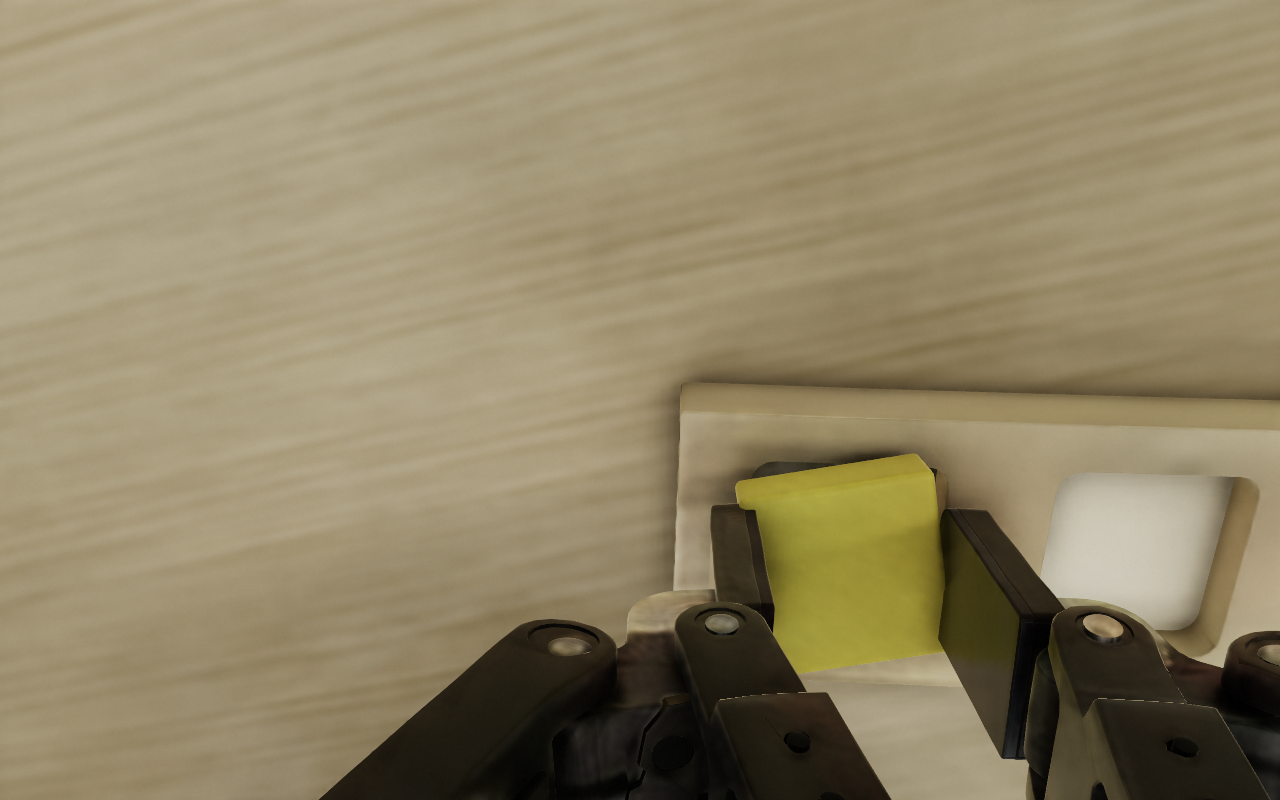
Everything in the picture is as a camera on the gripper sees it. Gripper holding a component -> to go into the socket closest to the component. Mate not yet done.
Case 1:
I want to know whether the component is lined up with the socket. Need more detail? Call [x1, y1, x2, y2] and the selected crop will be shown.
[610, 320, 1090, 800]
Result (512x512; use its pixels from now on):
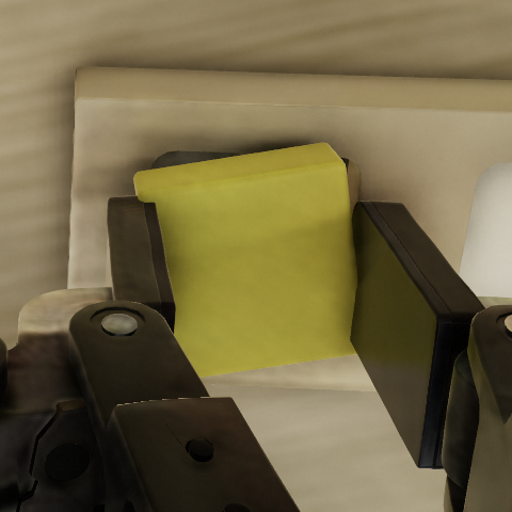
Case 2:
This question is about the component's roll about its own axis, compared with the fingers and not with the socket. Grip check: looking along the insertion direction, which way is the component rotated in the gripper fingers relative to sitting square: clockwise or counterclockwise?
Counterclockwise
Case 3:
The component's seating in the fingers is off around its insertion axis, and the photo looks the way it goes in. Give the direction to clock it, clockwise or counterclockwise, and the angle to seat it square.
clockwise, 10°
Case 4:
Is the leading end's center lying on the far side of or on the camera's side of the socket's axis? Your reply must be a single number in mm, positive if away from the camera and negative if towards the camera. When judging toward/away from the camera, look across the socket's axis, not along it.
-4.9
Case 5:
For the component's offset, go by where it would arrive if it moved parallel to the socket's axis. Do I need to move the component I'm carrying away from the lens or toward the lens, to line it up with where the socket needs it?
I need to move it away from the lens.
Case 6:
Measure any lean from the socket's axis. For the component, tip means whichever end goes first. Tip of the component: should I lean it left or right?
Right.
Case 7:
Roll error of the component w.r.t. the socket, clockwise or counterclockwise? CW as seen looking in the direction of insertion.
counterclockwise
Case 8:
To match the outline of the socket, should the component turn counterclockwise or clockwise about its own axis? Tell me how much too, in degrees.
11 degrees clockwise
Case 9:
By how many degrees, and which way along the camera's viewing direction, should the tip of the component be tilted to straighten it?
8° toward the camera
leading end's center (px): [242, 248]
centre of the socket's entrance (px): [246, 253]
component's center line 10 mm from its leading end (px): [253, 273]
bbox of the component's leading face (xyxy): [131, 139, 349, 351]
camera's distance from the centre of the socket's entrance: 18.8 cm
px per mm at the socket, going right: 6.2
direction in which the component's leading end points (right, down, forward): [0.01, -0.24, 0.97]
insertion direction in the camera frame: [0.04, -0.39, 0.92]
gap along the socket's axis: 6.0 mm
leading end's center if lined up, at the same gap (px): [251, 273]
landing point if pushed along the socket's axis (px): [237, 229]
